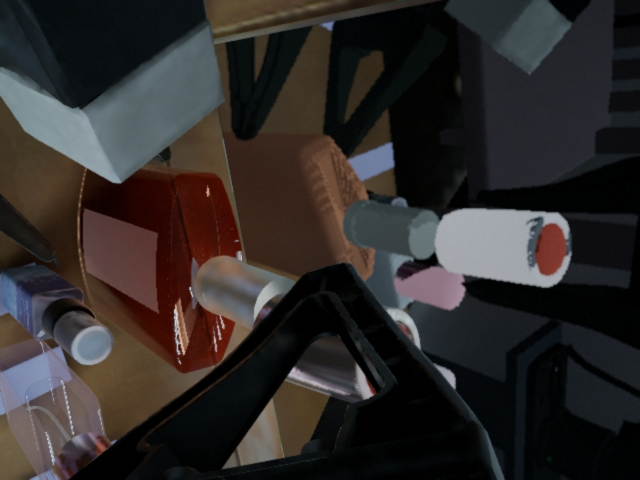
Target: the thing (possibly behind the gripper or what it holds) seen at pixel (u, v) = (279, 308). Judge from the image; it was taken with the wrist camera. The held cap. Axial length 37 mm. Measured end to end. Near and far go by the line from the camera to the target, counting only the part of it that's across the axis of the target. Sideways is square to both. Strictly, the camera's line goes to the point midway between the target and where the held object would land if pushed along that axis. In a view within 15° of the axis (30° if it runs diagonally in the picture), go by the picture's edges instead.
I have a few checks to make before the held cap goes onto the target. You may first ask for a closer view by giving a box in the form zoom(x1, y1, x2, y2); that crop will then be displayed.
zoom(170, 230, 370, 430)
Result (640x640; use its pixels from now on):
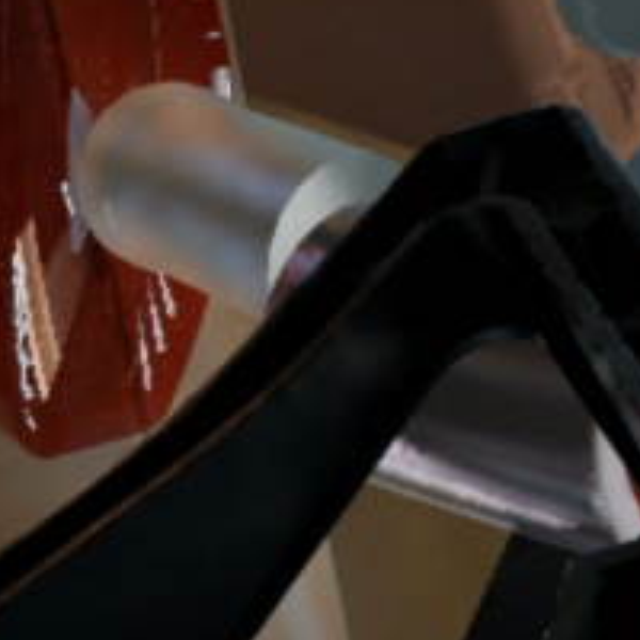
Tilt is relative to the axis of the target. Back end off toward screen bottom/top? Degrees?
Toward screen top, 8.1°
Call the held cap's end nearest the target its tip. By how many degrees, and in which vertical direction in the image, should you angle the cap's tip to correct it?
8.1° up
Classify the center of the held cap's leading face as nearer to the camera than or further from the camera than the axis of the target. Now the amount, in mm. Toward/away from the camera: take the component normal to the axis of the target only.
nearer, 2 mm
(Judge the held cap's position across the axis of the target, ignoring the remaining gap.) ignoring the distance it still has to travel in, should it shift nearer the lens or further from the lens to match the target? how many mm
further from the lens, 2 mm
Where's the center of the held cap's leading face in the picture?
(368, 333)
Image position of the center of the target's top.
(351, 251)
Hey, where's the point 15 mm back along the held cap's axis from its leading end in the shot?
(492, 363)
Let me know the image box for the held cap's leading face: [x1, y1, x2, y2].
[258, 198, 466, 470]
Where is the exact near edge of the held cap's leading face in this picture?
(269, 291)
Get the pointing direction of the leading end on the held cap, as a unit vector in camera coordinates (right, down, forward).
[-0.69, -0.03, 0.72]
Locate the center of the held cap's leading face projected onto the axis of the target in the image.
(416, 279)
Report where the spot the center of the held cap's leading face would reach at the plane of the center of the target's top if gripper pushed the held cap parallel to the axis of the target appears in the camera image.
(304, 302)
